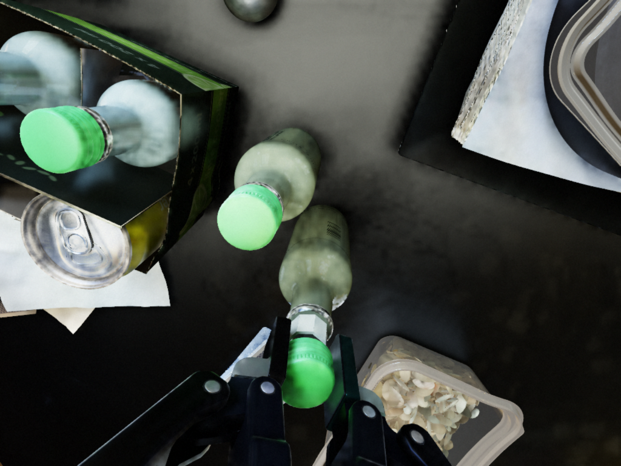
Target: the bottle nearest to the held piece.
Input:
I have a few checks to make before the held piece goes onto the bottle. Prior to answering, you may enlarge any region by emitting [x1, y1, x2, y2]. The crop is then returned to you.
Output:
[230, 300, 340, 410]
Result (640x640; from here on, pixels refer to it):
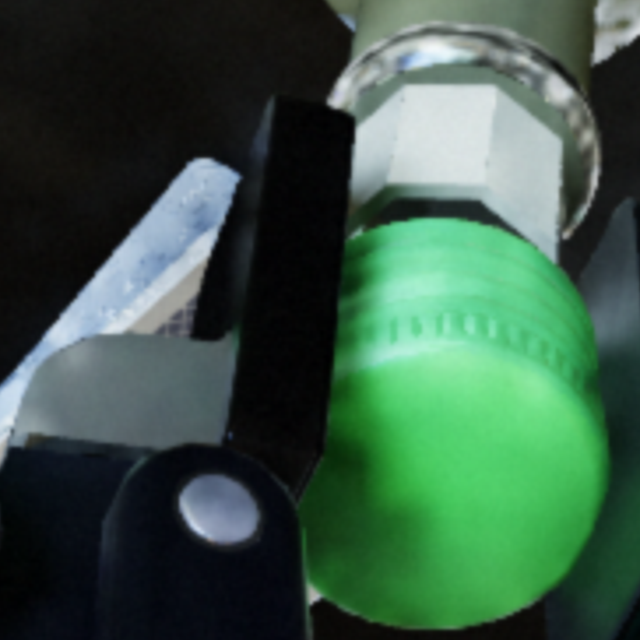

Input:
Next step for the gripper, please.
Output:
Swing the held piece's rear end 7° left and 5° farther from the camera, pivoting on its leading end. Then push it straight on.

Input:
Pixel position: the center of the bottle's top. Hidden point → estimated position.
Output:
[440, 280]

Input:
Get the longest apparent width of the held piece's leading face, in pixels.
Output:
322

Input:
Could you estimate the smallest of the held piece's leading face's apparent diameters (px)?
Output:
272

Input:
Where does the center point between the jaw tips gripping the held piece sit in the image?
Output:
[446, 252]

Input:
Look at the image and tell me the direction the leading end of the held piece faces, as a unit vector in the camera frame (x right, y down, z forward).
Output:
[-0.05, -0.30, 0.95]

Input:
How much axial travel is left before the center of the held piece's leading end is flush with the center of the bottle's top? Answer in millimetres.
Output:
8.3 mm

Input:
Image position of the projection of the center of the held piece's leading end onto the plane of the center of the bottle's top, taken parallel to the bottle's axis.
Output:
[440, 279]
